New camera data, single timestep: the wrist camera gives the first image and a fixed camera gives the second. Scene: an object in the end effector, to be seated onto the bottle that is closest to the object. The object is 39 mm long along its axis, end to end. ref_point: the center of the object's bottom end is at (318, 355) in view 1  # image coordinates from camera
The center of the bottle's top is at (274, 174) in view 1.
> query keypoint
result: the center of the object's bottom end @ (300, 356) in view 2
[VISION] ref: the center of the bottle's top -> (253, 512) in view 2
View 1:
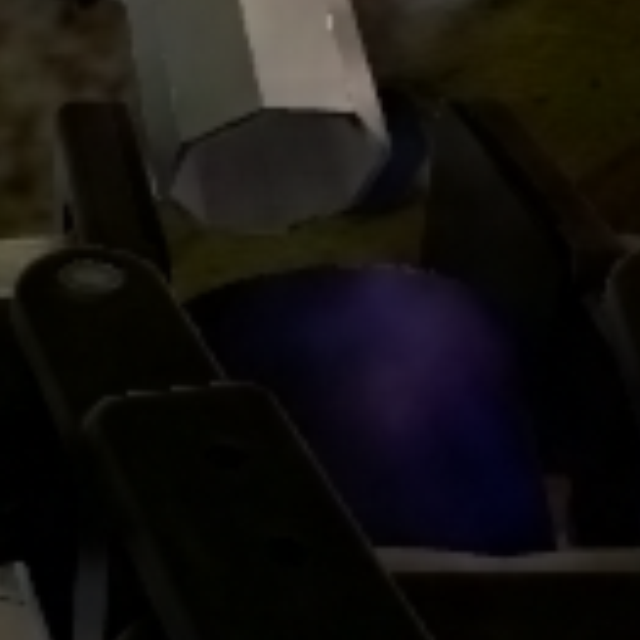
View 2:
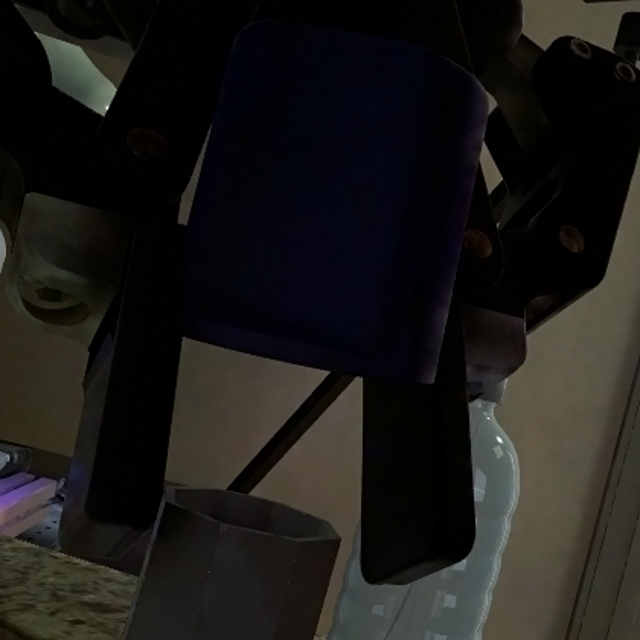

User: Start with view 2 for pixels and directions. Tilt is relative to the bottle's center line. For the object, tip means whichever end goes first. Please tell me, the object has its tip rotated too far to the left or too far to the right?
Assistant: Too far to the right.

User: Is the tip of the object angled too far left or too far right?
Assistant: Too far right

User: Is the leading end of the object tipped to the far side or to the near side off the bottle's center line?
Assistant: far side

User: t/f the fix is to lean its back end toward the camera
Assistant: false

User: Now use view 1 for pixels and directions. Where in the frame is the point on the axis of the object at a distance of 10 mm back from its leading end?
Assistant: (332, 455)

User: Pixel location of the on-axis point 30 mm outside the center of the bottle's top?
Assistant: (334, 446)

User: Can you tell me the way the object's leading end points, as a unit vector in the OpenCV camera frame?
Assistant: [0.01, -0.81, 0.59]

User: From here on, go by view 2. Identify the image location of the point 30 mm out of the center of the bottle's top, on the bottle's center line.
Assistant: (317, 287)

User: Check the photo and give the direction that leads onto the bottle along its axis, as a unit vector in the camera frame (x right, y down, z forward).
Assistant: [-0.27, 0.96, -0.06]

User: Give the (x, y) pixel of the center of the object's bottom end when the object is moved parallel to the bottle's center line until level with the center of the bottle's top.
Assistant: (256, 512)

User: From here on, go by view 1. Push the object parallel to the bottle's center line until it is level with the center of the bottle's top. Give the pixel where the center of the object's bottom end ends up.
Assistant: (278, 174)

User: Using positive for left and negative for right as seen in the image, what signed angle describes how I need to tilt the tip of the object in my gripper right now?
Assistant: 4°
